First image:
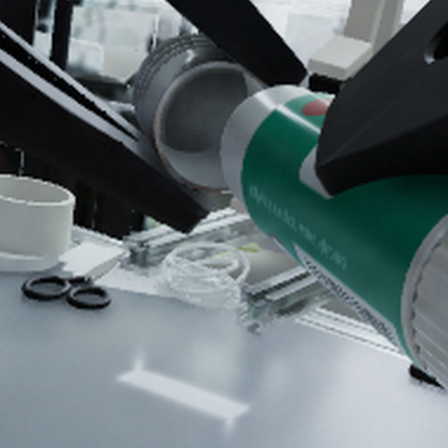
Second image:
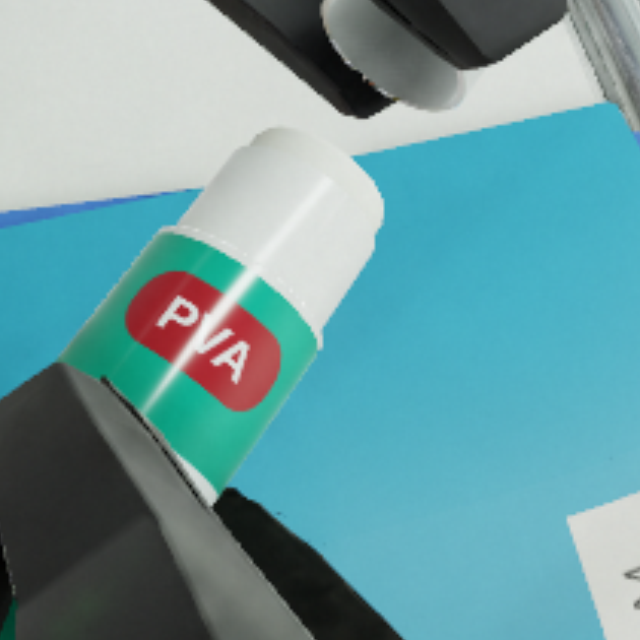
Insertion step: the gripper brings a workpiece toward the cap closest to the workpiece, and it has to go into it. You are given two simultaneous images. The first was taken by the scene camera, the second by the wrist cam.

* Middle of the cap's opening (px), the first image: [218, 128]
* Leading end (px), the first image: [273, 147]
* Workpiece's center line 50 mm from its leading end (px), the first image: [433, 252]
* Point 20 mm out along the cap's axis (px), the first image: [250, 168]
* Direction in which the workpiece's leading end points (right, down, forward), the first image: [-0.37, -0.45, 0.81]
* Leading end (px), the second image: [321, 176]
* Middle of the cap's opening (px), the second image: [391, 51]
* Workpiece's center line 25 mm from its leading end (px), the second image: [179, 370]
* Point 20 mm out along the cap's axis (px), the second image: [288, 180]
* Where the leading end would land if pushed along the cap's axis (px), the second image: [418, 51]
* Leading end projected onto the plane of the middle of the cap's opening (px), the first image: [242, 112]

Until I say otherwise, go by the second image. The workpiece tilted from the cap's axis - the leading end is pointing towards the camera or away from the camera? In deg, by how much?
Away, 5°

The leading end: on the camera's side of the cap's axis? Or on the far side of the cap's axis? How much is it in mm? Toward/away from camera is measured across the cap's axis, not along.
Camera's side, 3.5 mm

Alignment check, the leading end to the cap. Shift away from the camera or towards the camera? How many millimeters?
Away, 3.5 mm

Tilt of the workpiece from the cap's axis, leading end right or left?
Left

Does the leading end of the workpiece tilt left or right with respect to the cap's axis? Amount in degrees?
Left, 2°

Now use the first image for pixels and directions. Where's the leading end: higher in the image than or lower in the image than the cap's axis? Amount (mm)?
Higher, 2.1 mm
